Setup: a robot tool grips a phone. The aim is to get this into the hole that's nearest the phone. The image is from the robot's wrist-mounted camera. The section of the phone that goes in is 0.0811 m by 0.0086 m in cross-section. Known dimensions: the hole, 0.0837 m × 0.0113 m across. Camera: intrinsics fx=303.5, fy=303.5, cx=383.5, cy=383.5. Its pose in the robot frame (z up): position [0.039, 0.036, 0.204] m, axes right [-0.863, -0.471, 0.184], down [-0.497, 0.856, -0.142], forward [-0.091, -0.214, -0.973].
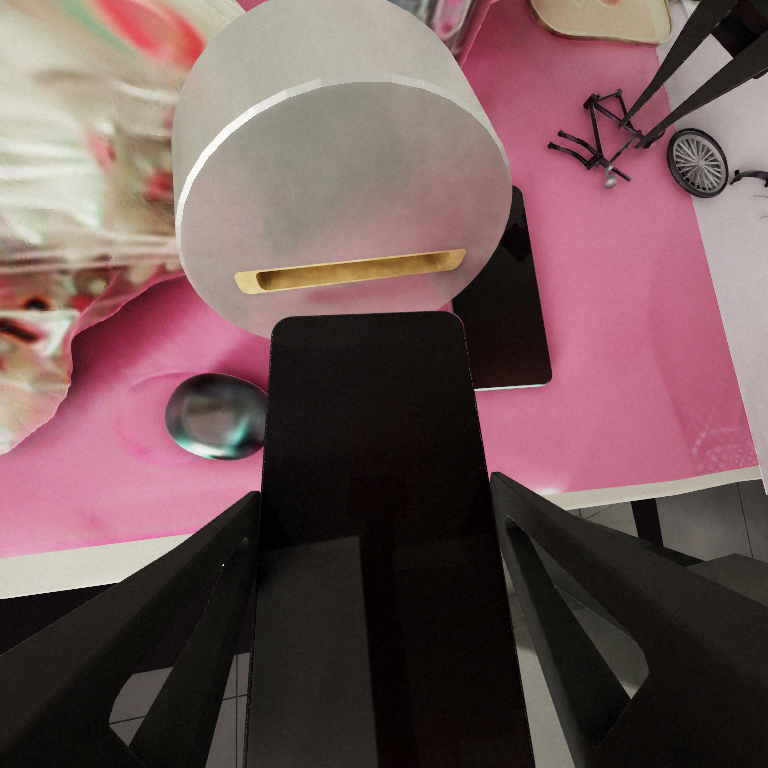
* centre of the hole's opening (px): x=359, y=270
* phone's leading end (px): x=368, y=316
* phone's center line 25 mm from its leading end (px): x=371, y=369
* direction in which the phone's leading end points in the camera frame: [-0.06, -0.95, 0.32]
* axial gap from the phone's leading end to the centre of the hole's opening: 19 mm
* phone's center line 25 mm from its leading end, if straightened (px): x=383, y=367
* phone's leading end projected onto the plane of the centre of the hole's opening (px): x=359, y=281
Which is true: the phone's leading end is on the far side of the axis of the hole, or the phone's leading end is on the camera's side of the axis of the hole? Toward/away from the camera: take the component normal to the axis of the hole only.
far side
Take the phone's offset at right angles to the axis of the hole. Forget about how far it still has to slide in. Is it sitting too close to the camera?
No
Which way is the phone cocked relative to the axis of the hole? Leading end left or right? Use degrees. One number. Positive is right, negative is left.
11
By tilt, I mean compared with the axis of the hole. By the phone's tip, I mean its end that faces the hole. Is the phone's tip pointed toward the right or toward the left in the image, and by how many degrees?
Toward the right, 11°
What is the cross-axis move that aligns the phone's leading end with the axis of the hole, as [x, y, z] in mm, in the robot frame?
[1.4, -0.8, 6.9]
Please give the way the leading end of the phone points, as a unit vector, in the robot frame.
[0.49, -0.85, -0.19]
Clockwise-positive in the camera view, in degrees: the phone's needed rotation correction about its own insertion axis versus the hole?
7°
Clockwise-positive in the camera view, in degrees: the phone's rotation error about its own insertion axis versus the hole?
-7°
